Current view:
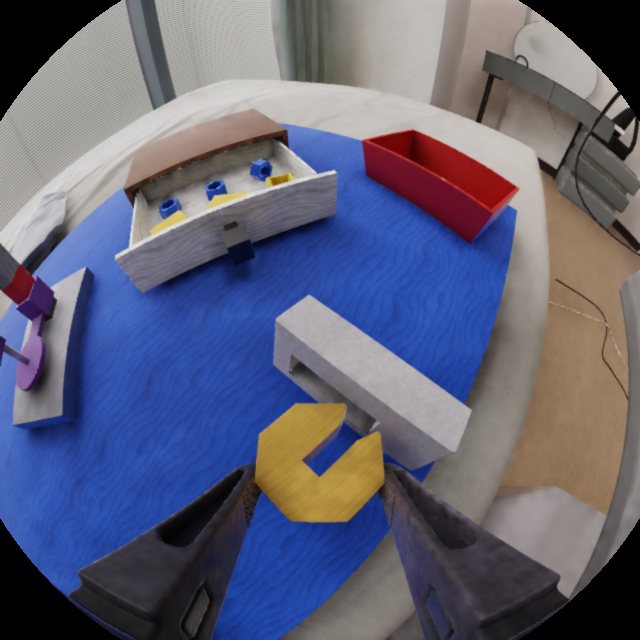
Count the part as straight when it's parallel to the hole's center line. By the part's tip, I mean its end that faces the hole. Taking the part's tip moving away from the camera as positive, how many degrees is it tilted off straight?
-8.2°

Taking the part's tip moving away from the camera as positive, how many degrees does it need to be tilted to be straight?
8.2°

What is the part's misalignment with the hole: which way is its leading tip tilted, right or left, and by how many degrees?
Right, 5.7 degrees

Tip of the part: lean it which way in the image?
Left

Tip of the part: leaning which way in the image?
Right

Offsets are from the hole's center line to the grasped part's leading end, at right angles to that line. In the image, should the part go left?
Yes

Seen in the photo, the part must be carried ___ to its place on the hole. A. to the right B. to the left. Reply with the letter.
B

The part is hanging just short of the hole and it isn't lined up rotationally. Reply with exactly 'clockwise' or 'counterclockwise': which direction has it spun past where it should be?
counterclockwise
